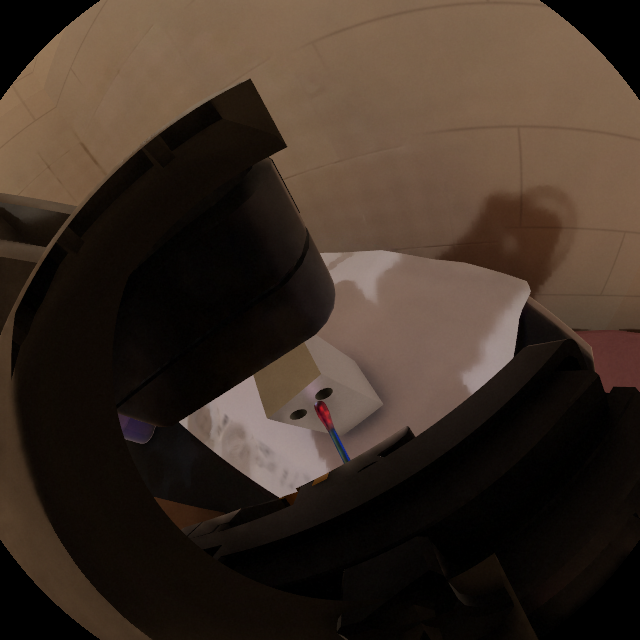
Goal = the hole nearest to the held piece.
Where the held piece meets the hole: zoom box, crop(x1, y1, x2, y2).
crop(280, 370, 380, 470)
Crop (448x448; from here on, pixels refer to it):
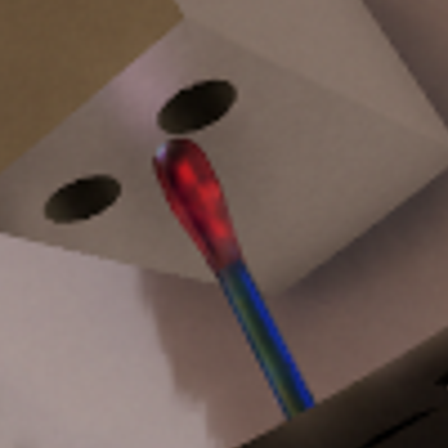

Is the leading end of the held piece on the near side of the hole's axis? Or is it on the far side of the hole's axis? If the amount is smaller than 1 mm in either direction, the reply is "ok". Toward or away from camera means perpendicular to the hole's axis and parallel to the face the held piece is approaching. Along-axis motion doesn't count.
Far side

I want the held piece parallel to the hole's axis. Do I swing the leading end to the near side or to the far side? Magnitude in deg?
Near side, 1 degree

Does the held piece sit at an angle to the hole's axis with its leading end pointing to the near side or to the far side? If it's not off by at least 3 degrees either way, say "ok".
ok

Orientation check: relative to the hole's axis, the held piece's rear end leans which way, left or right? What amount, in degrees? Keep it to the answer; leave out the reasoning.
Left, 1 degree
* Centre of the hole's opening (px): (197, 107)
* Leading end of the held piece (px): (170, 142)
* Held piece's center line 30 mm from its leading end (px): (279, 367)
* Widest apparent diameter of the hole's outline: 86 px
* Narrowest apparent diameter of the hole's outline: 44 px
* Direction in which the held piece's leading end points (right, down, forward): [-0.37, -0.58, 0.72]
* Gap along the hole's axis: 1.2 mm
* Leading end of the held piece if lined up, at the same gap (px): (201, 115)
